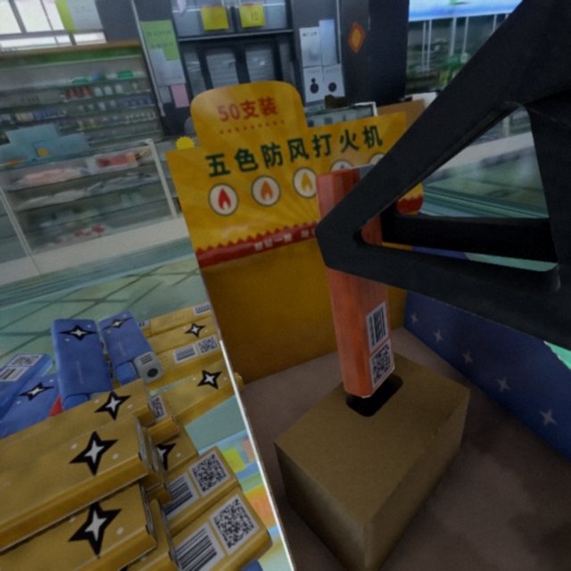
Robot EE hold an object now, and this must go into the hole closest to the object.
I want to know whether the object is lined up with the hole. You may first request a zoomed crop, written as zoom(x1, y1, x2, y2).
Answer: zoom(230, 250, 450, 470)
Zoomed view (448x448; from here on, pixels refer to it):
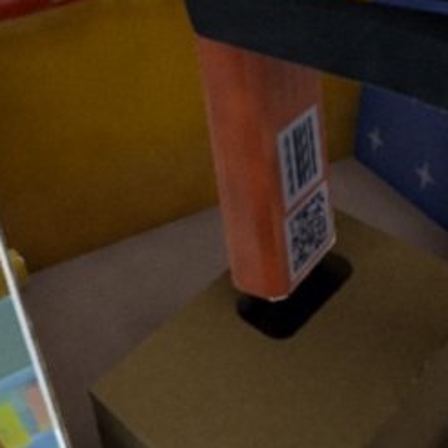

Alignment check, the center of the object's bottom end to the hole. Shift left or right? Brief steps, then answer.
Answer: Leading end at x=285, y=261, hole at x=295, y=287
Gap along the axis ≈ 4.4 mm
Pushed straight in, it lands at x=285, y=277
Its miss has a component of 9.5 px left
Scale that way ≈ 5.16 px/mm
Offset = 9.5 / 5.16 = 1.8 mm
=> Right

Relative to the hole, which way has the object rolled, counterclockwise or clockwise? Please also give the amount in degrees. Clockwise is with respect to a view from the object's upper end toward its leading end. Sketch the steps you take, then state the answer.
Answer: Across its leading end, its midline runs from x=258, y=253 to x=313, y=269
Matched to the hole, that would run from x=261, y=251 to x=311, y=271
So it's rolled about 8° counterclockwise
=> 8° counterclockwise

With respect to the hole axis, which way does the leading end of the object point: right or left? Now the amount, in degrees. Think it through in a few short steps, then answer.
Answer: Leading end at x=285, y=261
30 mm back along its center line: x=268, y=124
If it were straight, that would be at x=283, y=138
The difference has a component of 15.7 px left
At about 5.65 px/mm, that's 15.7 / 5.65 = 2.8 mm
Its upper end leans asin(2.8 / 30) = 5° that way, so its leading end points right
=> 5° right

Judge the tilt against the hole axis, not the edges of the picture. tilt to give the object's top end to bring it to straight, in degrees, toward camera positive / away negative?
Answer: +10°

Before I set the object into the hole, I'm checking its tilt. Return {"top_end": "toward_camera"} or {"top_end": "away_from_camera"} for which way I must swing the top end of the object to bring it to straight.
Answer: {"top_end": "toward_camera"}

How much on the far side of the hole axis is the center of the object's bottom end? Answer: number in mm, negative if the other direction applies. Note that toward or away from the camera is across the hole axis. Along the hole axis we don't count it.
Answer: 2.6

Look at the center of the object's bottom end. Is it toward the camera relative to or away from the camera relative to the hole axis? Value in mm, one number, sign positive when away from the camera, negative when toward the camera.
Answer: 2.6

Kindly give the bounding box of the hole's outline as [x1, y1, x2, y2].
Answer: [227, 237, 360, 346]

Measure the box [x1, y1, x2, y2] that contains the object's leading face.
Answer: [225, 223, 341, 306]

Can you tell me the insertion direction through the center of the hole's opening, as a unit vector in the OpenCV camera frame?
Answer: [0.13, 0.86, 0.48]
